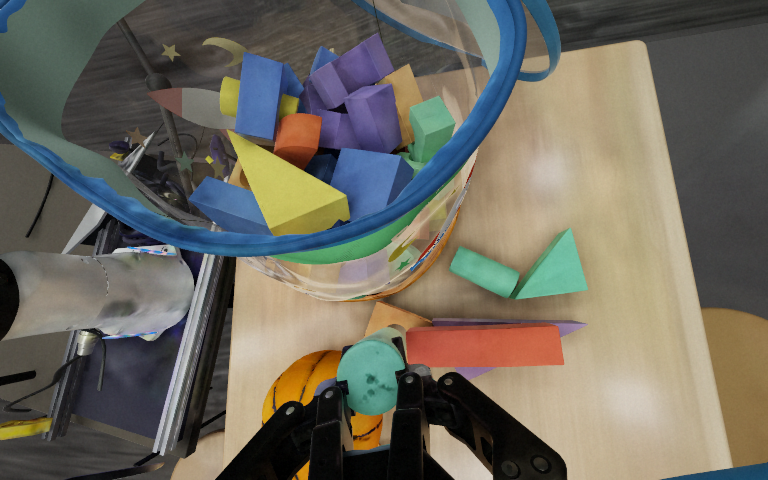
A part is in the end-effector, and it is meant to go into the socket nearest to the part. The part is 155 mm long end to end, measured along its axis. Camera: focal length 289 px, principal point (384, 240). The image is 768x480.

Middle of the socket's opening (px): (394, 340)
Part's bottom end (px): (388, 345)
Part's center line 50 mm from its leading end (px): (384, 351)
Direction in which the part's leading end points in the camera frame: [0.08, 0.25, 0.96]
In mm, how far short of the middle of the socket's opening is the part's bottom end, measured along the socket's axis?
Hard to tell from nearly end-on: roughly 50 to 89 mm. A side view would help.
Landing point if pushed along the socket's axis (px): (397, 336)
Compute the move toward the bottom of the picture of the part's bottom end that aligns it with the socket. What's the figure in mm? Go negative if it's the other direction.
4.3
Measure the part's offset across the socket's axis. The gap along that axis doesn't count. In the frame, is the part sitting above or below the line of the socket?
Above
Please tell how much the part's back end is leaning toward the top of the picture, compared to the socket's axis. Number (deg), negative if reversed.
5
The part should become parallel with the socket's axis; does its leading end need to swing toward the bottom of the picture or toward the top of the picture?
Up
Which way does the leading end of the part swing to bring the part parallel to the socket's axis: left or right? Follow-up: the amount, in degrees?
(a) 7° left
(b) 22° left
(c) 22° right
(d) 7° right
d
